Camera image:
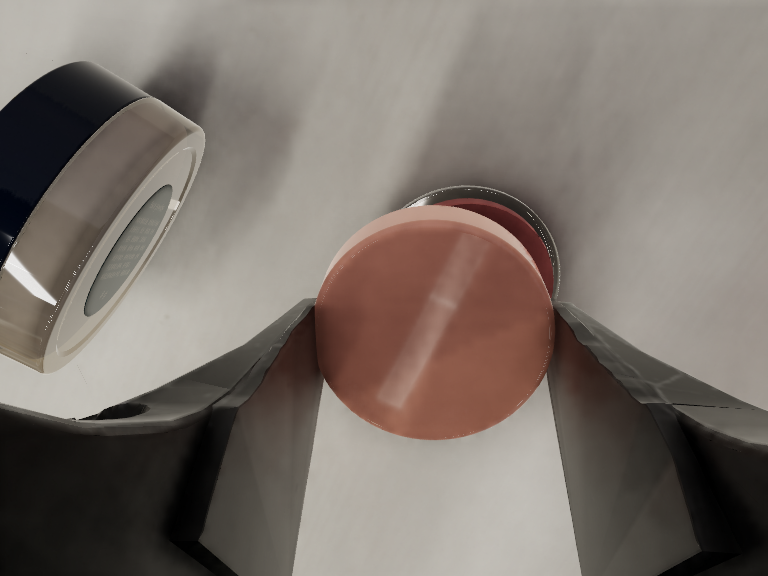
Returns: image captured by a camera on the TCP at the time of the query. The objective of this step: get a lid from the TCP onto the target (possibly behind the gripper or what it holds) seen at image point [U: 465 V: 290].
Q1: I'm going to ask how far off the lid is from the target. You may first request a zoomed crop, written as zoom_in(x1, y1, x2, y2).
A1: zoom_in(220, 100, 630, 510)
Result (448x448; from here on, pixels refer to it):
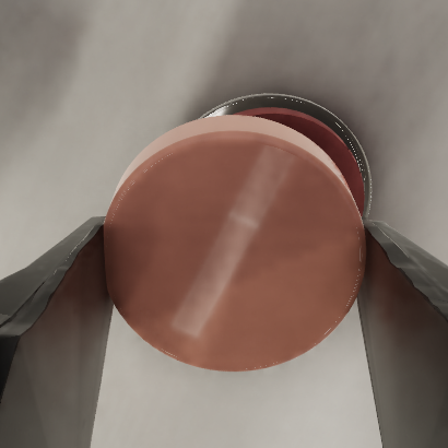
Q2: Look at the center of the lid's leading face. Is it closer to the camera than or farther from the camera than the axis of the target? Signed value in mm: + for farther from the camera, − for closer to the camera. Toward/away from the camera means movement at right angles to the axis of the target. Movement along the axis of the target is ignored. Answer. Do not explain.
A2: -3.0
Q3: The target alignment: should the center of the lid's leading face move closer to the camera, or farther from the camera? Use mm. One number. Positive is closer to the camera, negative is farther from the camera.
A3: -3.0
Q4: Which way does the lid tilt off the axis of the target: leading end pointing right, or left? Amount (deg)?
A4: right, 4 degrees
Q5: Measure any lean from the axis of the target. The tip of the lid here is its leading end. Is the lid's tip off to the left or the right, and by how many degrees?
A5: The right, 4°
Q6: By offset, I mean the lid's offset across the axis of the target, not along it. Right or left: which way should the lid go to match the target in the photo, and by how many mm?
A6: Right, 10.2 mm
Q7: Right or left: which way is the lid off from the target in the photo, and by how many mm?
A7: Left, 10.2 mm
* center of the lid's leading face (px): [231, 235]
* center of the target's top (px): [268, 207]
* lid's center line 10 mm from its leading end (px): [231, 254]
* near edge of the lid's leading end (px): [198, 118]
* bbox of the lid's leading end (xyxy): [108, 114, 357, 342]
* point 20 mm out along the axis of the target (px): [279, 241]
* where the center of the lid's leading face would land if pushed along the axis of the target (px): [225, 207]
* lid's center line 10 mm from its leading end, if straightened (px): [234, 255]
